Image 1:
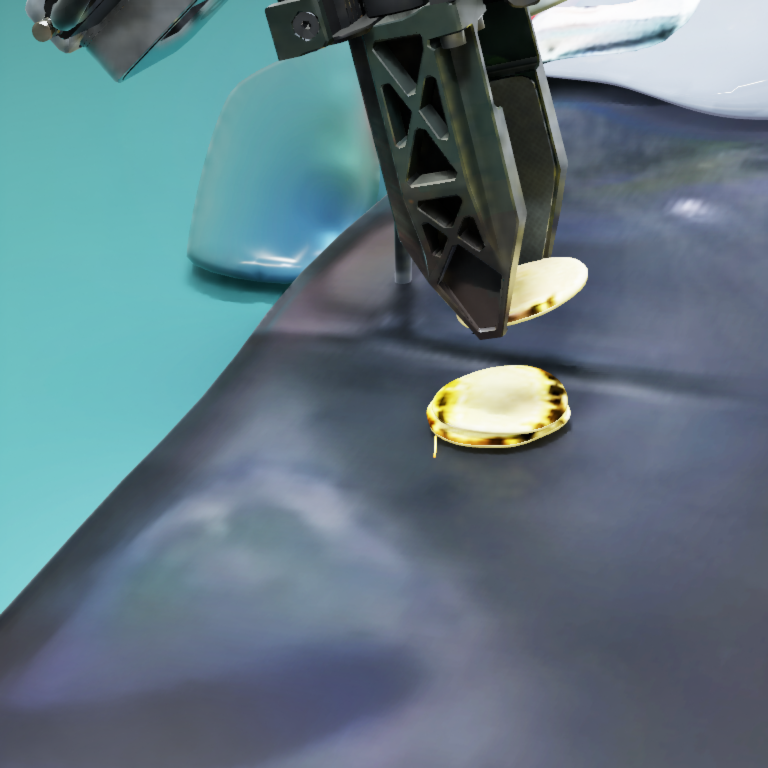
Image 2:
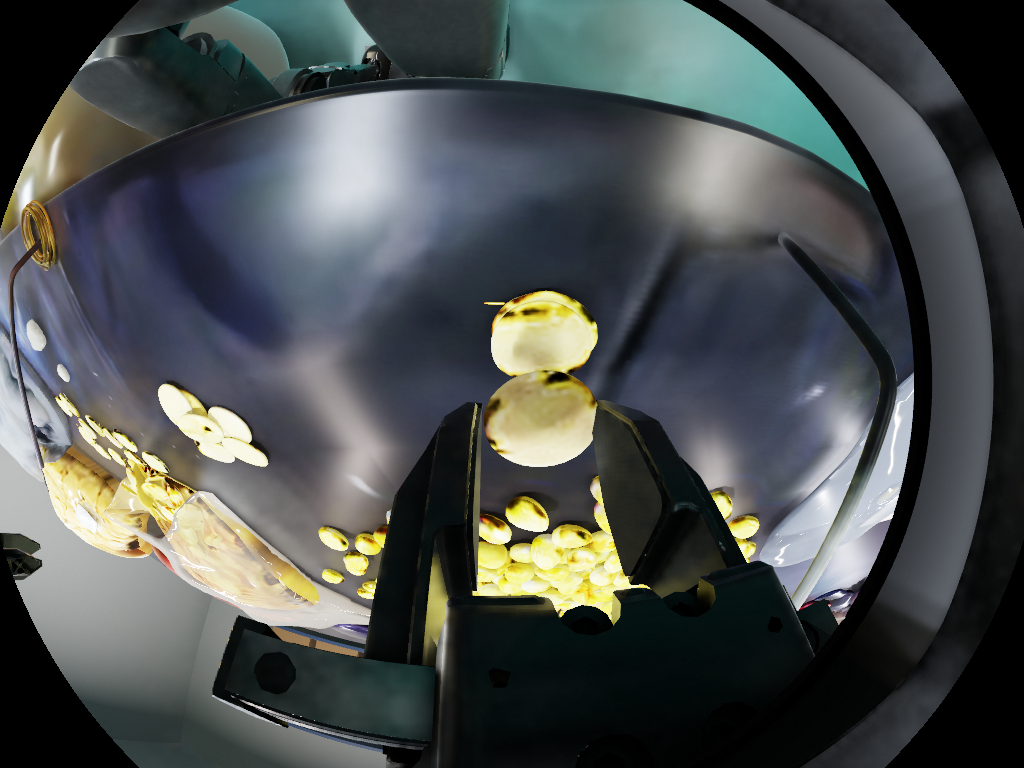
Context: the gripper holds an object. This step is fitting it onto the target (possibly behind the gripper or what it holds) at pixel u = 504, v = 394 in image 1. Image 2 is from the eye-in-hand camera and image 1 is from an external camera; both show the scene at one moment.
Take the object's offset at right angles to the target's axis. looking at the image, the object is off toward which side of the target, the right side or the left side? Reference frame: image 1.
the right side
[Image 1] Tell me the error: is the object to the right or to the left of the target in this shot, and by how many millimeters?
To the right, 6 millimeters
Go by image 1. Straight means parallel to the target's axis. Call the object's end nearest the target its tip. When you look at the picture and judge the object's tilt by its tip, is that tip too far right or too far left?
The tip is too far right.
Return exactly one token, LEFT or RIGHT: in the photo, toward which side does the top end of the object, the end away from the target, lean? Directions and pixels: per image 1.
LEFT
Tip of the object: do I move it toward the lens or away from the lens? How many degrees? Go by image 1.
Away from the lens, 2.9°
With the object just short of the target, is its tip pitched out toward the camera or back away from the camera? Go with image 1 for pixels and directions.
Out toward the camera
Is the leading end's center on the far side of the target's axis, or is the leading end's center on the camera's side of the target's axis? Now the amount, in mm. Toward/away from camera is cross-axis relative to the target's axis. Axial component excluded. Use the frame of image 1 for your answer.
camera's side, 1 mm
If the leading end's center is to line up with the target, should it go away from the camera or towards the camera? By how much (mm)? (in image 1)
away, 1 mm
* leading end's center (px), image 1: (524, 299)
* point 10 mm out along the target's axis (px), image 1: (502, 357)
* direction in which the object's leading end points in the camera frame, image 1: [0.36, 0.86, 0.36]
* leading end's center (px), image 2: (542, 419)
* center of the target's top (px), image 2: (541, 349)
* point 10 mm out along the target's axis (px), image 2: (542, 369)
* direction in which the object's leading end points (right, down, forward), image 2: [0.06, -0.44, 0.90]
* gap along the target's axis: 25 mm
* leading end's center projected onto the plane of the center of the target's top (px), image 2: (540, 363)
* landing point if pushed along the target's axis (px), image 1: (529, 395)
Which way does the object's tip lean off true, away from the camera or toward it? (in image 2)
Away
